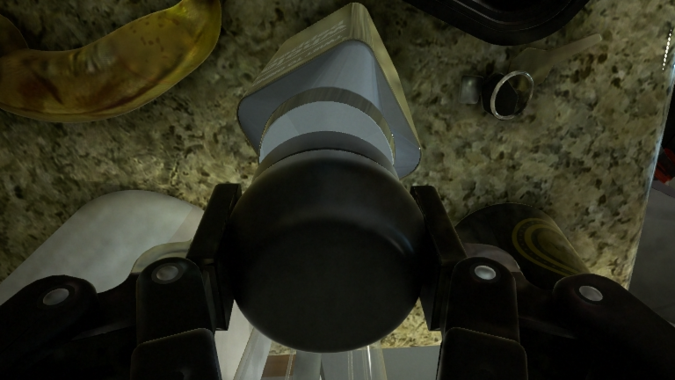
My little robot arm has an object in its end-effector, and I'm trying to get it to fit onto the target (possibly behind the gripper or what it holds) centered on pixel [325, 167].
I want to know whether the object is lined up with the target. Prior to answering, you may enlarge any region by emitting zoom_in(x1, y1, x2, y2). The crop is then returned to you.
zoom_in(190, 40, 490, 340)
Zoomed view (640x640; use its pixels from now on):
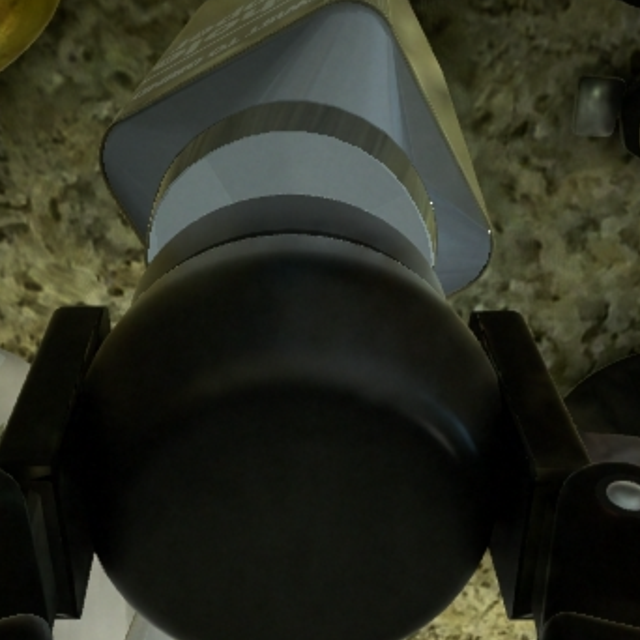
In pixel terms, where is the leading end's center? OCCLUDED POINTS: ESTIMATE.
x=289, y=342
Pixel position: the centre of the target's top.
x=289, y=271
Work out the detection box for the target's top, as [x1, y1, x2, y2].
[144, 131, 435, 394]
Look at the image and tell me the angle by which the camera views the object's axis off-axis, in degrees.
30 degrees
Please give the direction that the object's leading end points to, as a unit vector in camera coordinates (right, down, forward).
[-0.04, -0.48, 0.88]
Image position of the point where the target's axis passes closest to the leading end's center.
x=288, y=279
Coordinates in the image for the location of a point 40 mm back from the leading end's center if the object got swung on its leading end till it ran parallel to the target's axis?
x=267, y=521
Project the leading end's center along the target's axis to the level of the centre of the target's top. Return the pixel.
x=290, y=334
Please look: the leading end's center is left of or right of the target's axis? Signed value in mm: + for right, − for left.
1.4
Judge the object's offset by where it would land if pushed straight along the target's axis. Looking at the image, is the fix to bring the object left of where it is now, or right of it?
The fix is to bring it left.
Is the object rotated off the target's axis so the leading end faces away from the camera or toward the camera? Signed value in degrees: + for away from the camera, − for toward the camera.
0
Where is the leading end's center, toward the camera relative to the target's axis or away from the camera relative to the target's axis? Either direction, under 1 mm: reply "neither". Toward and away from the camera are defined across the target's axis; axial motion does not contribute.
Away
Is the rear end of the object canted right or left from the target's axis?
Right
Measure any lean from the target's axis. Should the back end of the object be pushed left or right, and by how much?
Left, 4°
